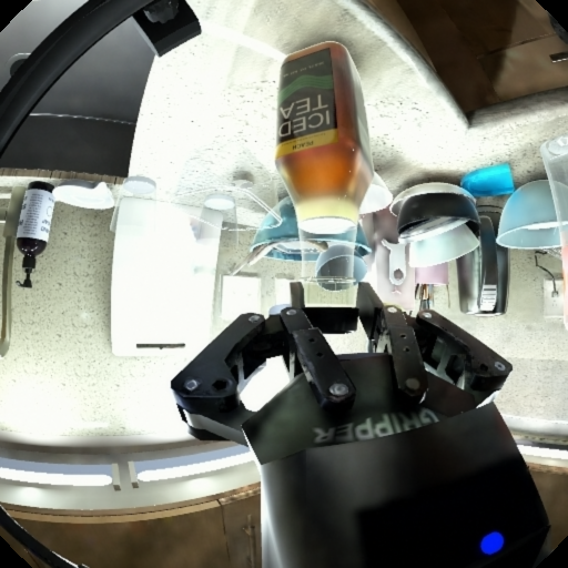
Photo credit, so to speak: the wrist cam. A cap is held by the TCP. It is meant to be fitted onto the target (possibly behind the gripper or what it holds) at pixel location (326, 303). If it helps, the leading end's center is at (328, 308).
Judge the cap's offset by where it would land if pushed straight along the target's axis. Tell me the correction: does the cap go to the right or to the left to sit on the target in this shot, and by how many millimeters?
To the left, 1.7 millimeters

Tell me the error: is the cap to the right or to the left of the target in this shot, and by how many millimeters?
To the right, 1.7 millimeters

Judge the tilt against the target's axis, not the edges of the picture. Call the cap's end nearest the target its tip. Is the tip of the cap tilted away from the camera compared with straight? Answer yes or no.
yes

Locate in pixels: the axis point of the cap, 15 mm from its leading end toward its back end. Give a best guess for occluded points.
(328, 330)

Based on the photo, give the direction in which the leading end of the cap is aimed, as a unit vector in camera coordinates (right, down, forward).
[0.03, -0.99, 0.12]

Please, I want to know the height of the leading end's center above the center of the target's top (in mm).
2.6 mm

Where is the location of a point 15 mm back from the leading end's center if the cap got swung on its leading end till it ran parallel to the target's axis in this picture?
(328, 330)

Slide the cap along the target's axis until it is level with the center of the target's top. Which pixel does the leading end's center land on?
(329, 303)
